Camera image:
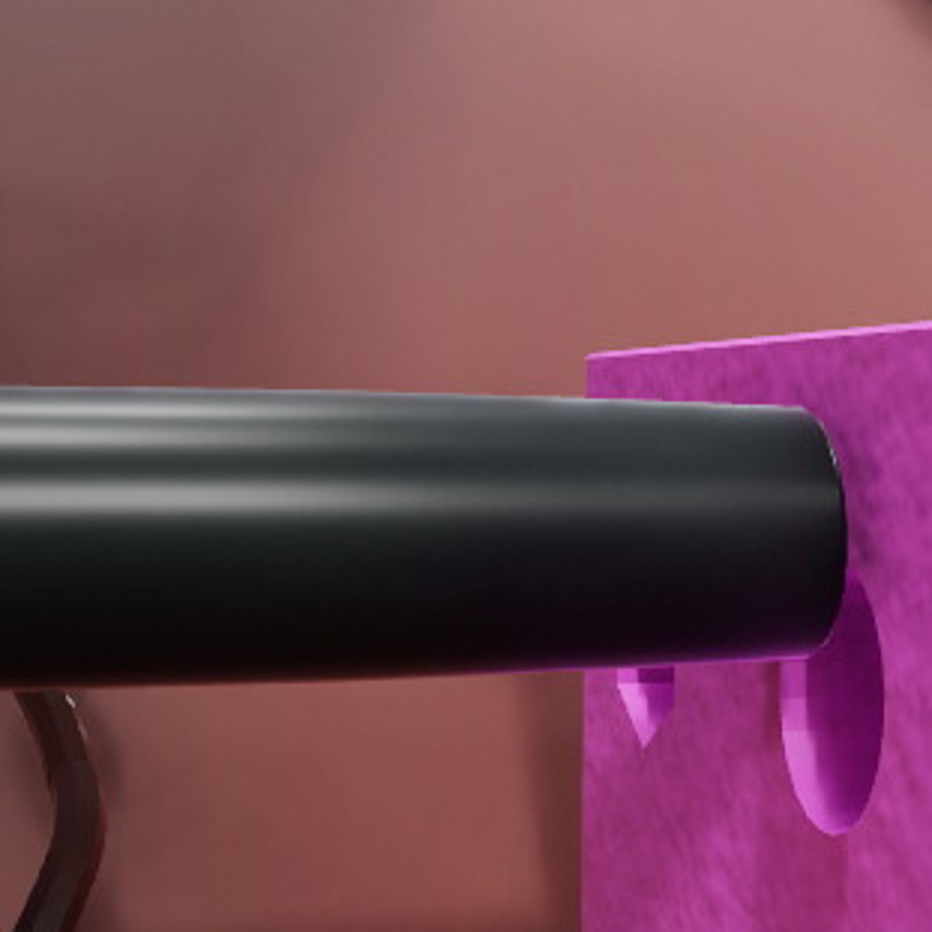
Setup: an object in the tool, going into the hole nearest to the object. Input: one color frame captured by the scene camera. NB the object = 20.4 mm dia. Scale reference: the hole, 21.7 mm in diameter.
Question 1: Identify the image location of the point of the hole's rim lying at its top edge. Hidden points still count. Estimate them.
(829, 555)
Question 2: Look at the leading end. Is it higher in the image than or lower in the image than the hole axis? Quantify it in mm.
13 mm higher
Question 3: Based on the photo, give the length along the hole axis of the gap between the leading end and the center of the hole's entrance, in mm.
1
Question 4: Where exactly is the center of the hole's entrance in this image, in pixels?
(829, 695)
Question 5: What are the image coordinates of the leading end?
(808, 533)
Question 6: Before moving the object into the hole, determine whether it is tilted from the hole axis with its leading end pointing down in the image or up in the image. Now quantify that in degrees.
2° up
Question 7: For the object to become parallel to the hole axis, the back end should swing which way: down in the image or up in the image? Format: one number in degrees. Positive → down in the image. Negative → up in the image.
-2
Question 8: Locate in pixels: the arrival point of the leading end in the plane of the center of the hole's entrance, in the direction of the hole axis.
(816, 533)
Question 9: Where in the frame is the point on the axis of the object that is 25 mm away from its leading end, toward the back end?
(480, 535)
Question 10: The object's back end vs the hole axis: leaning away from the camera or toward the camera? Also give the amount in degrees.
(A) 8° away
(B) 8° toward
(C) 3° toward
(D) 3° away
D
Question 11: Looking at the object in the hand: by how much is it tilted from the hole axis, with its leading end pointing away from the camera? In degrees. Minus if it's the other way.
-3
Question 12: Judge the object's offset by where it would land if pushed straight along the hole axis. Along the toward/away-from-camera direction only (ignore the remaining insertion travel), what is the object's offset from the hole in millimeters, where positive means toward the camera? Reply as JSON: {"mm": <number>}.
{"mm": -3}
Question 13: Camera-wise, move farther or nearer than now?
Nearer
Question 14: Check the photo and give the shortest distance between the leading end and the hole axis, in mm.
13
